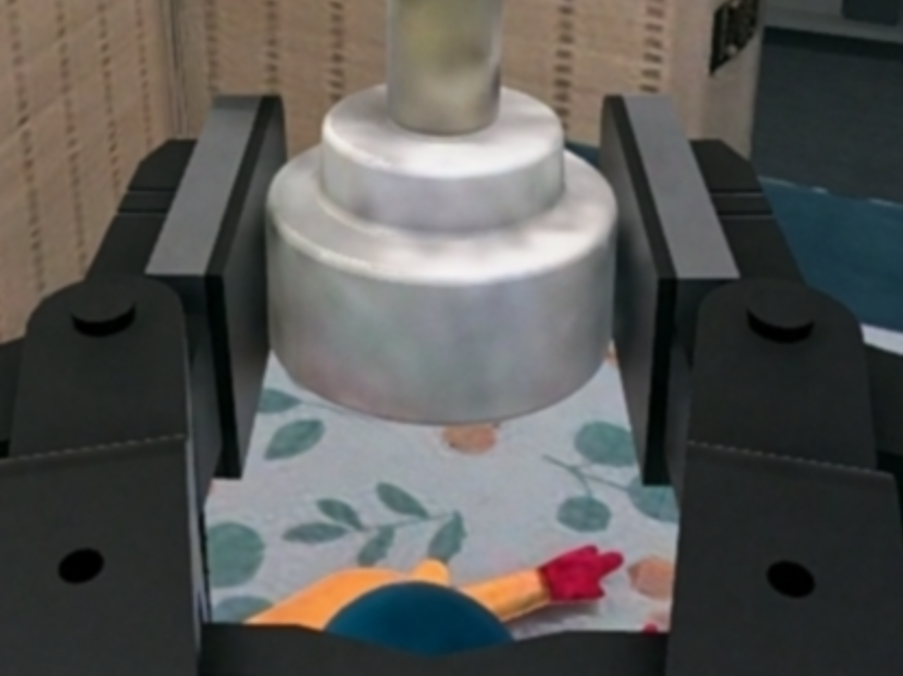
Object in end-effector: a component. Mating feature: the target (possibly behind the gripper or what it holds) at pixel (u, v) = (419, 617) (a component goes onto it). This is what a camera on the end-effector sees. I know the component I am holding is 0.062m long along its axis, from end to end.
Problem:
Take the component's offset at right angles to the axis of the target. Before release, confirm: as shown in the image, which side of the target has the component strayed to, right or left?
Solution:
Right
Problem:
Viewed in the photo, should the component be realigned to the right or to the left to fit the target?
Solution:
Left
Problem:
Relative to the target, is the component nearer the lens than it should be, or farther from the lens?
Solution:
Nearer
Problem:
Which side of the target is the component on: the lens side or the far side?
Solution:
the lens side
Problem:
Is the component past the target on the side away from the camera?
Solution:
No
